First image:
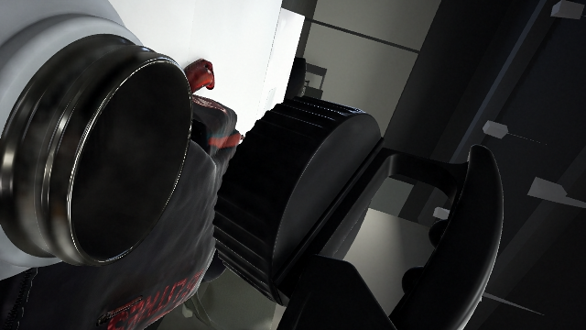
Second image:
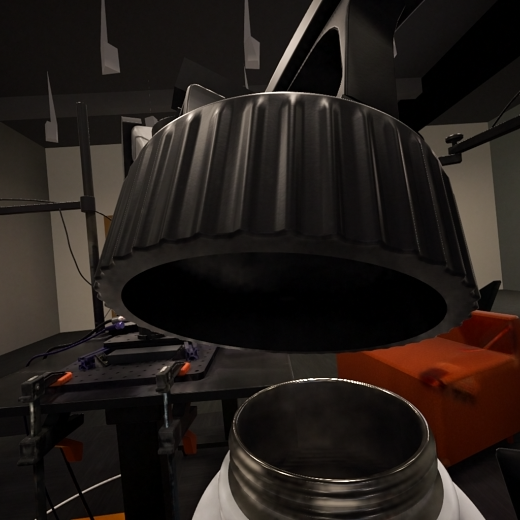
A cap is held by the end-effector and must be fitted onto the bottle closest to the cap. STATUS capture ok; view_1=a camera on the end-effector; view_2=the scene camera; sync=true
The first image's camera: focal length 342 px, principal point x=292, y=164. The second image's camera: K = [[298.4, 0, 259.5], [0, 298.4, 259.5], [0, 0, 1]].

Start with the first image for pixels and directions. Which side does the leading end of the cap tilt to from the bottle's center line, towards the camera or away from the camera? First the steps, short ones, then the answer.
If it were straight, the cap would be seen about 87° from end-on
It's seen about 60° from end-on
Its tail end leans 87 - 60 = 27° towards the camera, so its leading end points away from the camera
=> away
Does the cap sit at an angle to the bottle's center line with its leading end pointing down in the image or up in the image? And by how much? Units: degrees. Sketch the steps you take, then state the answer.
Leading end at x=282, y=186
50 mm back along its center line: x=414, y=248
If it were straight, that would be at x=414, y=227
The difference has a component of 19.6 px down in the image
At about 3.05 px/mm, that's 19.6 / 3.05 = 6.4 mm
Its tail end leans asin(6.4 / 50) = 7° that way, so its leading end points up in the image
=> up, 7°
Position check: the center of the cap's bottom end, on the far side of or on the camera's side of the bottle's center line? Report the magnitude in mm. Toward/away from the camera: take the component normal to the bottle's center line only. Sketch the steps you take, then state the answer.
The first image: leading end at x=282, y=186, bottle at x=147, y=162
The second image: leading end at x=277, y=323, bottle at x=324, y=413
Let g be the gap along the axis, d the offset away from the first image's camera, and s the offset downward in the first image
s ≈ -5.4 mm
In the first image it looks 46.4 mm out along the axis: 0.91 g + 0.42 d + 0.01 s = 46.4
In the second image it looks 16.2 mm out along the axis: 0.89 g - 0.42 d + 0.17 s = 16.2
Solving: g = 35.3 mm, d = 34.1 mm
=> far side, 34.1 mm
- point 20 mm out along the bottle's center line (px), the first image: x=216, y=184
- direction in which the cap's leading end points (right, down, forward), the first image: [-0.80, -0.33, 0.50]
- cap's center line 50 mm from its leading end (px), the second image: x=283, y=147
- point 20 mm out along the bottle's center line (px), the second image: x=319, y=348
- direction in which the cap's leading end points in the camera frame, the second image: [-0.06, 0.89, -0.46]
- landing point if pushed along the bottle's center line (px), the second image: x=291, y=498
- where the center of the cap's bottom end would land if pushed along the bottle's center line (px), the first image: x=192, y=159
